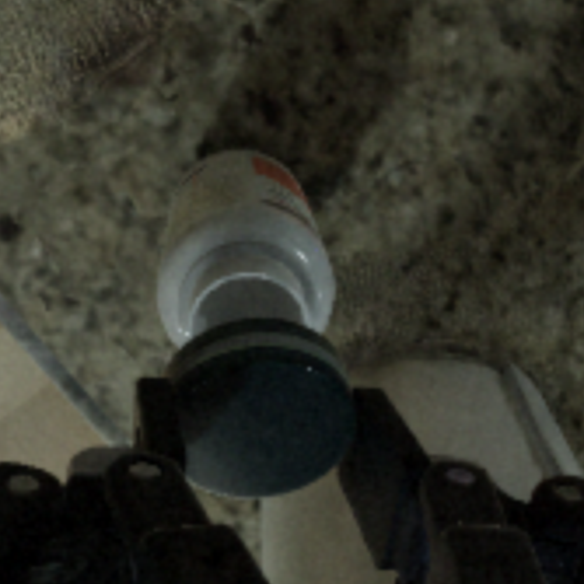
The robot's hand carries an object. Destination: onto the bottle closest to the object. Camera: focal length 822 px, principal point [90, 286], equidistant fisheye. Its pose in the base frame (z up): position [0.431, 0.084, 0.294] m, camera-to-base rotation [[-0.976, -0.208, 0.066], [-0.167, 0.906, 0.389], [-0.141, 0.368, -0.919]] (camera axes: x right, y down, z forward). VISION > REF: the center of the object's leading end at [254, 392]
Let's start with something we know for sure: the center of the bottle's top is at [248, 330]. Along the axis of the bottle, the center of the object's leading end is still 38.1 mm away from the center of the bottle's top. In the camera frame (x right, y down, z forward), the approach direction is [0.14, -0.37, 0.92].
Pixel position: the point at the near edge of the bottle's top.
[243, 272]
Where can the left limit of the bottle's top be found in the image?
[186, 335]
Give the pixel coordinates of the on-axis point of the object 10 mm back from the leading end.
[257, 425]
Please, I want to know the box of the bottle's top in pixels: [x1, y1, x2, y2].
[186, 272, 310, 385]
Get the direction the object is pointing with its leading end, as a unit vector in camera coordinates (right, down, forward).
[0.08, -0.57, 0.82]
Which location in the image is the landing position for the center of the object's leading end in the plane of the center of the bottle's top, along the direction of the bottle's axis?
[248, 319]
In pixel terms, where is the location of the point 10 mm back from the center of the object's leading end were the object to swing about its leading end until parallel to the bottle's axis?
[256, 416]
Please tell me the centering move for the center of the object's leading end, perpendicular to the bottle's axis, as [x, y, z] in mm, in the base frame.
[-0.9, 3.1, 0.0]
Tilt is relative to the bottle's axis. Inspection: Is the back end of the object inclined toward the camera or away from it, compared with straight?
The back end is inclined 14° away from the camera.
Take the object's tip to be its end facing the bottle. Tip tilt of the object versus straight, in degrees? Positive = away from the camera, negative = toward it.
-14°
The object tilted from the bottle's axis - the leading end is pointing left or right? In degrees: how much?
Left, 1°
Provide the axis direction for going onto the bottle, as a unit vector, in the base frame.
[0.00, 0.00, -1.00]
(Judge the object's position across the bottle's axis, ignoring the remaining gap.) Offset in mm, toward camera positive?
3.2 mm
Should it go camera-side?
No.
